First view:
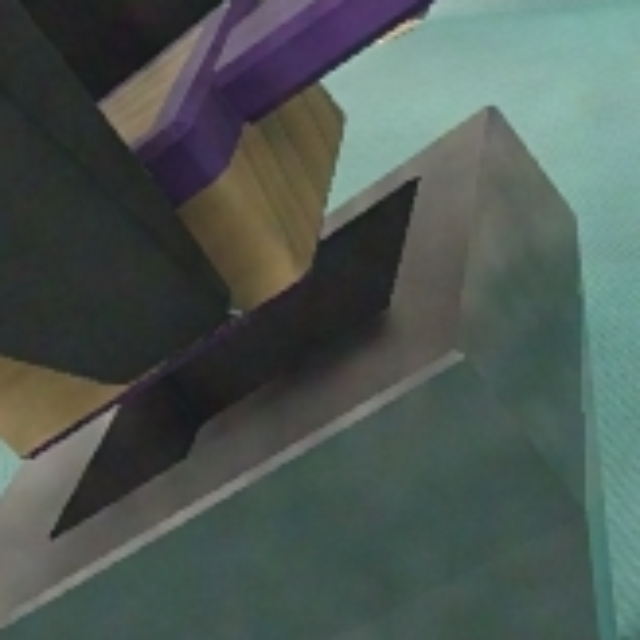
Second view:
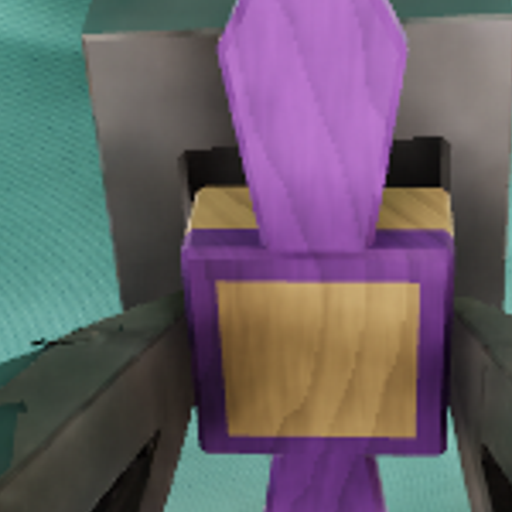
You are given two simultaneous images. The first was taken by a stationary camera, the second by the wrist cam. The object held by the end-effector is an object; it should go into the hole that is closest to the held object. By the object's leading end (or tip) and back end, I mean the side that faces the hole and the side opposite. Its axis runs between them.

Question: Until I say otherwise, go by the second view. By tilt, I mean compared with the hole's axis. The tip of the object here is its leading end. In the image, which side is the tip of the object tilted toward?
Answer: Right
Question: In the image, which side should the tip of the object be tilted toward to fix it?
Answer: Left
